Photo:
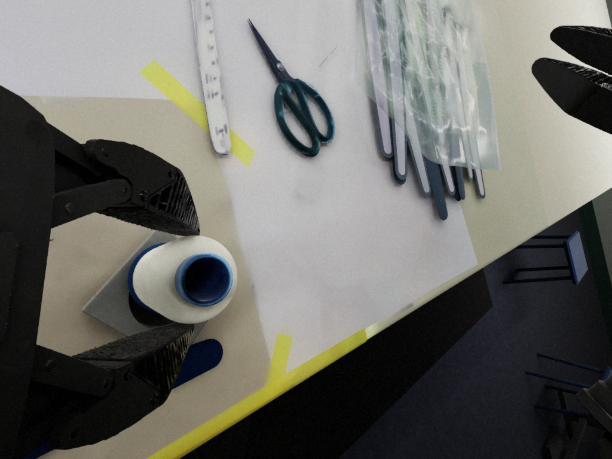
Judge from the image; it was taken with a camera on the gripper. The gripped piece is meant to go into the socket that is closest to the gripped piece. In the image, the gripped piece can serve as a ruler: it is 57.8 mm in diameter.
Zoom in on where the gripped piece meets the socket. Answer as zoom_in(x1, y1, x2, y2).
zoom_in(50, 150, 260, 360)
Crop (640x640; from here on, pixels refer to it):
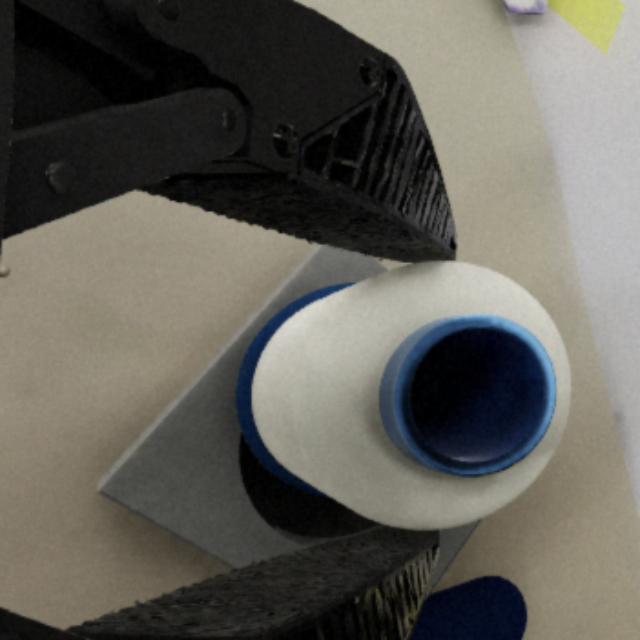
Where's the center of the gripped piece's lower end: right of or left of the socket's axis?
left
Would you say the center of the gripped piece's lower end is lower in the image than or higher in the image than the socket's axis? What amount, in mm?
higher, 14.5 mm
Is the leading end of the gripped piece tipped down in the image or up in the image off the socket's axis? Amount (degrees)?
down, 0.3 deg
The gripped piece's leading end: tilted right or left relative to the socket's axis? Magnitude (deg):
right, 1.0 deg
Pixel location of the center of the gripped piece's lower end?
x=357, y=388
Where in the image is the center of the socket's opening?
x=362, y=441
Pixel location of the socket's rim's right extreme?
x=469, y=437
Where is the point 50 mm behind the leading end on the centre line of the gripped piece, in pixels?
x=398, y=389
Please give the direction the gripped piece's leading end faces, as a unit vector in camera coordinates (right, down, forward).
[-0.56, 0.12, 0.82]
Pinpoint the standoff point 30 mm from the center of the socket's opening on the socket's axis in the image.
x=387, y=448
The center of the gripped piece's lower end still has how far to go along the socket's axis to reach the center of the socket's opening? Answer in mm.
Hard to tell from nearly end-on: about 0 to 9 mm. A side view would help.
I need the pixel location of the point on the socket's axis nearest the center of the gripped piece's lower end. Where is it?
x=364, y=442
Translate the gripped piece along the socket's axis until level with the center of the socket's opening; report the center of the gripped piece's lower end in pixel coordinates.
x=355, y=388
